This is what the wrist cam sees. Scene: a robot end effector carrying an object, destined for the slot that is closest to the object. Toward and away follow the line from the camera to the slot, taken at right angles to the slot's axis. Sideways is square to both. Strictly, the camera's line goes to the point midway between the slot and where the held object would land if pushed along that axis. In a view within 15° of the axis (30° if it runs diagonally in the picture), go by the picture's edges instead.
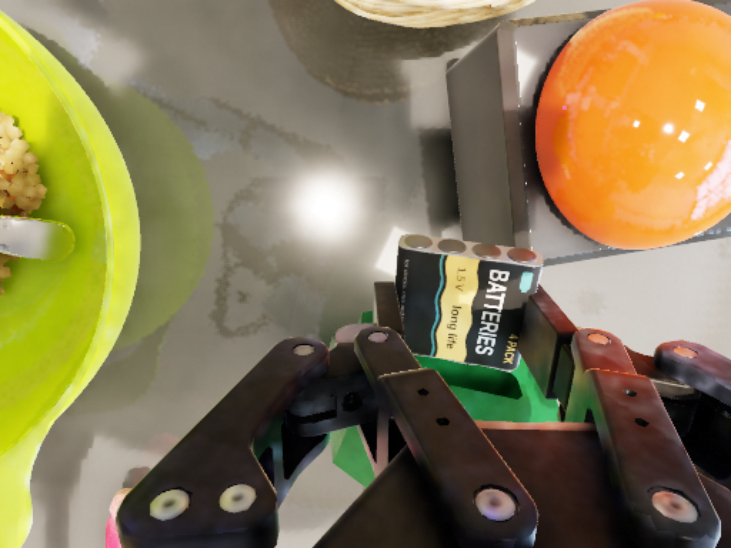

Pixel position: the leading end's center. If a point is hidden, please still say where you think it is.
(452, 353)
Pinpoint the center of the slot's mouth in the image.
(461, 374)
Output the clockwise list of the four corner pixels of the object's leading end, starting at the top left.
(394, 333), (516, 354), (517, 375), (388, 351)
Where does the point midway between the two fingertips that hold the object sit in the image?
(456, 301)
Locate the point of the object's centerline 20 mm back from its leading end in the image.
(459, 307)
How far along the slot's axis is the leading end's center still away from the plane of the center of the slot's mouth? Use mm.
7 mm
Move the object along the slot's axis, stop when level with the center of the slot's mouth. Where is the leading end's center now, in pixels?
(445, 366)
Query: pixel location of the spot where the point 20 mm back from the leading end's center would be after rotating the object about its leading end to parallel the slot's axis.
(475, 312)
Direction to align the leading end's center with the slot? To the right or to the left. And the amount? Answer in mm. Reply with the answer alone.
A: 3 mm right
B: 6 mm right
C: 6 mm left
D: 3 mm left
B
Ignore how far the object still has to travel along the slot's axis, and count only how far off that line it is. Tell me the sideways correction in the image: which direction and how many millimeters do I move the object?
Right, 6 mm
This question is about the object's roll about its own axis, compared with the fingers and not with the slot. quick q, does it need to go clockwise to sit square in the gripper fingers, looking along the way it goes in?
no
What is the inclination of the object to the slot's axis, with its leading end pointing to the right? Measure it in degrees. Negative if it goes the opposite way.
+16
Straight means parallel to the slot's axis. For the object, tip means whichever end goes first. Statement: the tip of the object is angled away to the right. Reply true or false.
true
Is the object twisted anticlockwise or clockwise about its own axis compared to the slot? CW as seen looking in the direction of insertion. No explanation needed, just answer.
clockwise
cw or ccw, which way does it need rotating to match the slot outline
ccw
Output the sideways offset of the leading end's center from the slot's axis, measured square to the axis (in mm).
7 mm
